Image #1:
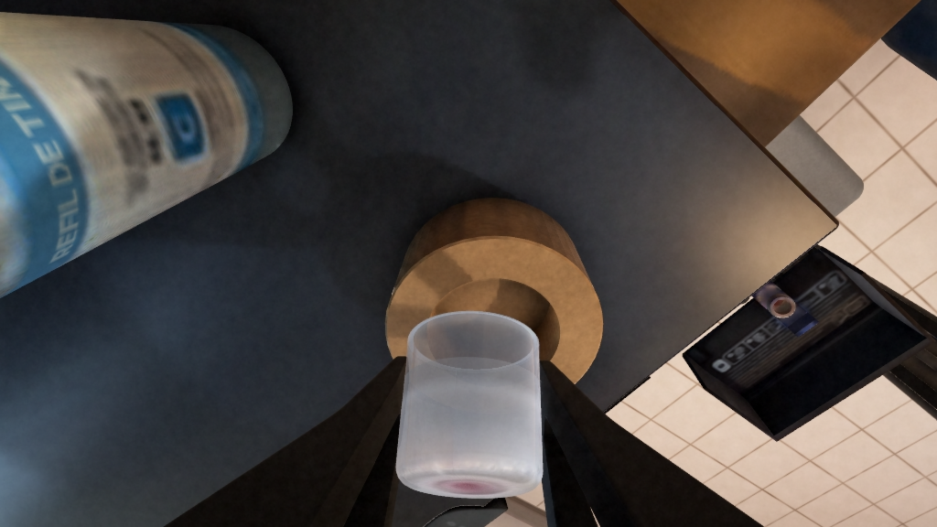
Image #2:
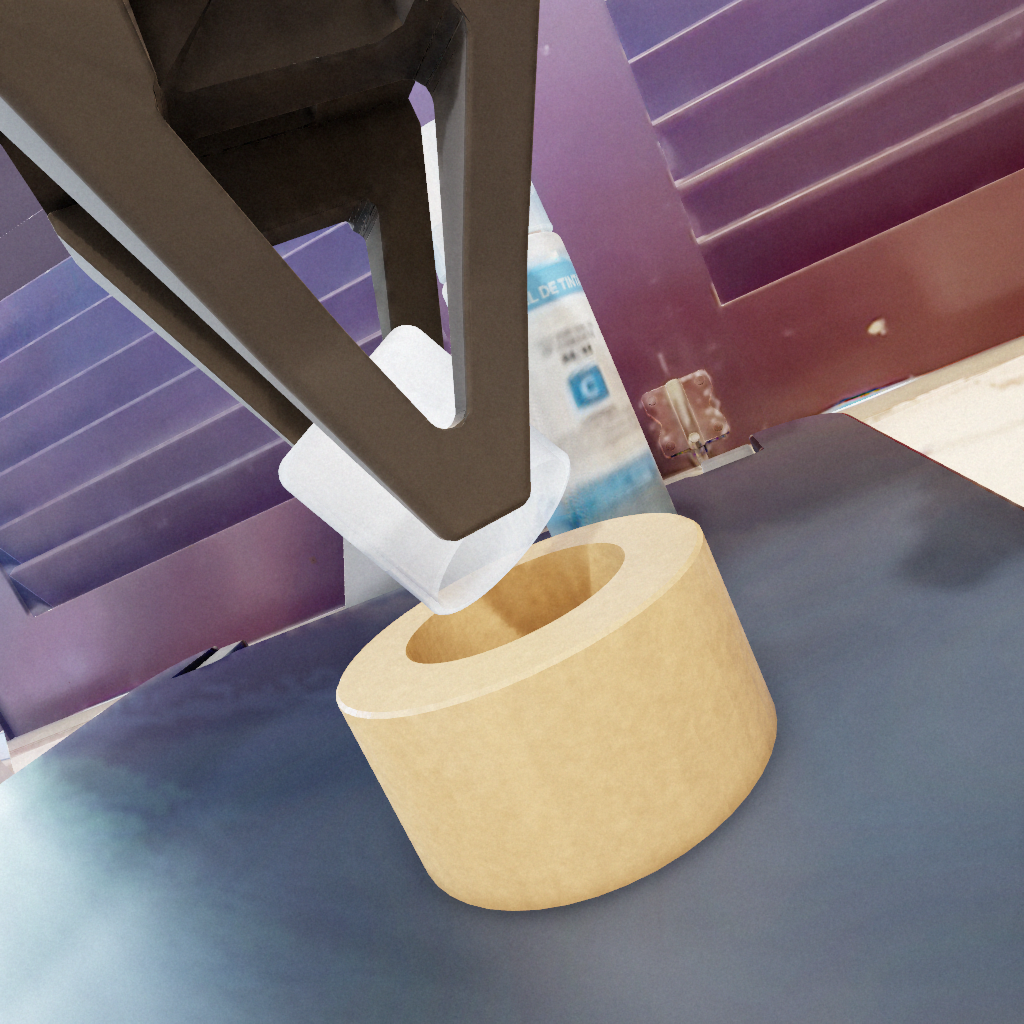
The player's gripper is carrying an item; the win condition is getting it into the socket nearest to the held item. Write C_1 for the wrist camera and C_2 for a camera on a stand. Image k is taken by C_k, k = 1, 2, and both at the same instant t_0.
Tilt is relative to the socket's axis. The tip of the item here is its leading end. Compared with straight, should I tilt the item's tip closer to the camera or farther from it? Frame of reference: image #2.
Closer to the camera.
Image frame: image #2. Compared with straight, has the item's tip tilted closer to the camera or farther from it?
Farther from the camera.
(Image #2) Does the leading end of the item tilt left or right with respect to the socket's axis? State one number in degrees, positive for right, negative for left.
24
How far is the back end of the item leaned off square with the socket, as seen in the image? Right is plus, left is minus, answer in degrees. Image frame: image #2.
-24°
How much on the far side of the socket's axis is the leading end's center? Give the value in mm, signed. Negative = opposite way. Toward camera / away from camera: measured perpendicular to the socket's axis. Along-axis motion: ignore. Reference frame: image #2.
6.9
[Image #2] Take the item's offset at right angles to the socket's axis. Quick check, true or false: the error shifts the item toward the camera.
False
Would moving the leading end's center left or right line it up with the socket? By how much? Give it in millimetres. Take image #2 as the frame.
left, 2.5 mm
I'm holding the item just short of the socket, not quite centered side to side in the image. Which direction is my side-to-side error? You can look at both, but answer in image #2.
Rightward.
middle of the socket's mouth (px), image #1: (493, 336)
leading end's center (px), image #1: (473, 344)
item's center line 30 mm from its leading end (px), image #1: (469, 462)
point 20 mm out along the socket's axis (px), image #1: (495, 383)
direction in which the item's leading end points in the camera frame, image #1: [0.03, -0.79, 0.61]
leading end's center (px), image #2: (499, 531)
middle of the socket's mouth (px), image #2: (513, 597)
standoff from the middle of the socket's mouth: 9.8 mm
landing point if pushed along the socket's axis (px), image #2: (522, 581)
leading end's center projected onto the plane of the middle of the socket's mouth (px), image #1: (473, 323)
